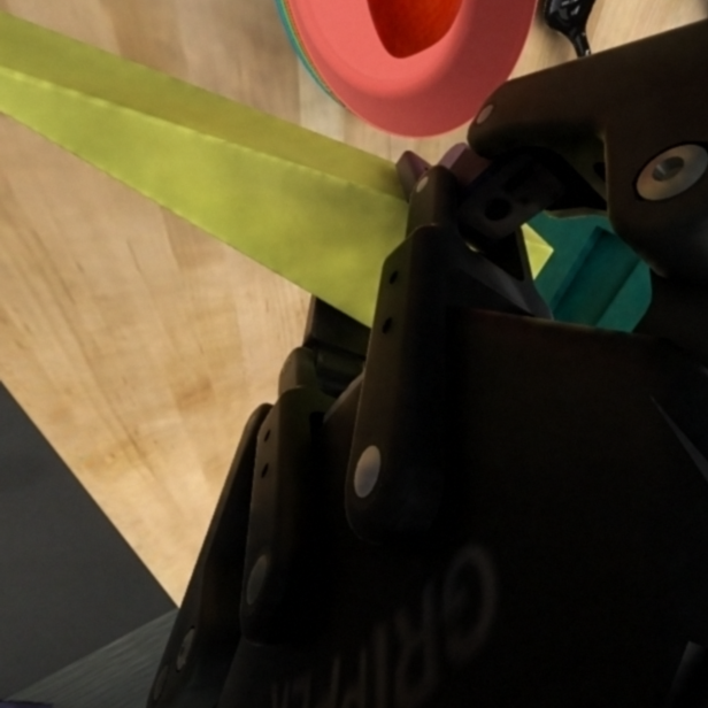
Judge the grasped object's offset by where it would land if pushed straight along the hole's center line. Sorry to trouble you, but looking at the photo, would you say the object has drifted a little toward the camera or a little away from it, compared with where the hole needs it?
toward

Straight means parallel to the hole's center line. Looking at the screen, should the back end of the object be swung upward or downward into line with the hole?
downward

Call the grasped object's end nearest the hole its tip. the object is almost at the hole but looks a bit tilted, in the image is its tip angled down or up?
its tip is angled down.

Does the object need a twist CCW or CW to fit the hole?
It needs a 6.6° twist CCW.

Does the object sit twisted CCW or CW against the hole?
It sits twisted 6.6° CW.

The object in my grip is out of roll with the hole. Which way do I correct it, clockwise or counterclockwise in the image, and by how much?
Counterclockwise, by 6.6°.

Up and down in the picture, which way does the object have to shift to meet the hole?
Up

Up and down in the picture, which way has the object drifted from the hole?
Down

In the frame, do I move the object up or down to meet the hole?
up

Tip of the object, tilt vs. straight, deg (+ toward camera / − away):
10.6°
